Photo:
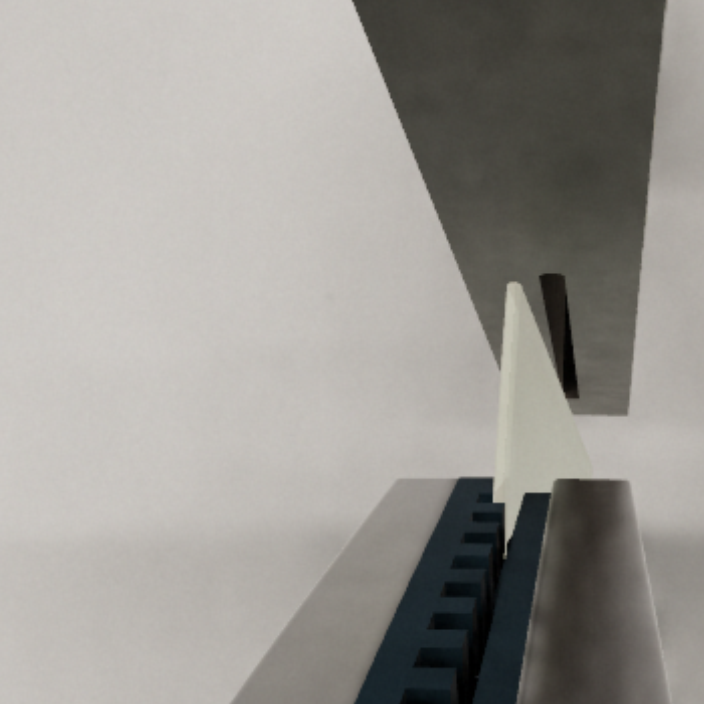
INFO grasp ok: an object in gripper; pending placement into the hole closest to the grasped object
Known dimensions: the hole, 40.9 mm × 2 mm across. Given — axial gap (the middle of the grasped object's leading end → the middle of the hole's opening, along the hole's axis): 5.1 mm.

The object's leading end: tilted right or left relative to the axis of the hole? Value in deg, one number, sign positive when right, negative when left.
1
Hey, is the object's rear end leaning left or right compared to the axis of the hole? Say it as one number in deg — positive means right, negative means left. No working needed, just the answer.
-1
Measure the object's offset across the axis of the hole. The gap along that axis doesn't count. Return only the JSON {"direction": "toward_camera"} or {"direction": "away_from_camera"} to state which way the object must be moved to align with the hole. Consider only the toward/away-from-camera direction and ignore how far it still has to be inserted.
{"direction": "away_from_camera"}
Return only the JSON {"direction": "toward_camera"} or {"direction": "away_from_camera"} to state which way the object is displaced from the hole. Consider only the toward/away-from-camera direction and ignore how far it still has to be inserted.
{"direction": "toward_camera"}
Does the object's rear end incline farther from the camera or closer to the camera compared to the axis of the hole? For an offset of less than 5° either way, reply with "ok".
closer
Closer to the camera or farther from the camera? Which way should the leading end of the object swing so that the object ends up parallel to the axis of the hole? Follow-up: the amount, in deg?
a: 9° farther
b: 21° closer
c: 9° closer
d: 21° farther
c
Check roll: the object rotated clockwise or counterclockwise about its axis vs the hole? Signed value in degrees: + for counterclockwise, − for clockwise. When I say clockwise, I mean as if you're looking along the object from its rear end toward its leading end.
7
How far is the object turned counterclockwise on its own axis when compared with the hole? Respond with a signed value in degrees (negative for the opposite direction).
7
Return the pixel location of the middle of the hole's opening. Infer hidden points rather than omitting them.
(563, 348)
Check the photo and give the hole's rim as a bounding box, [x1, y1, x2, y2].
[538, 273, 579, 398]
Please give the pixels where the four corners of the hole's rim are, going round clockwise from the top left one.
(538, 273), (564, 273), (579, 398), (562, 398)
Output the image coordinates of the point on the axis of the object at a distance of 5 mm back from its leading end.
(555, 435)
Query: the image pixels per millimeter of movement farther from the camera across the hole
2.9
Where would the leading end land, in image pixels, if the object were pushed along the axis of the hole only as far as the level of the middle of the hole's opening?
(559, 334)
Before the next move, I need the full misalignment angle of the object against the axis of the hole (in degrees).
9°
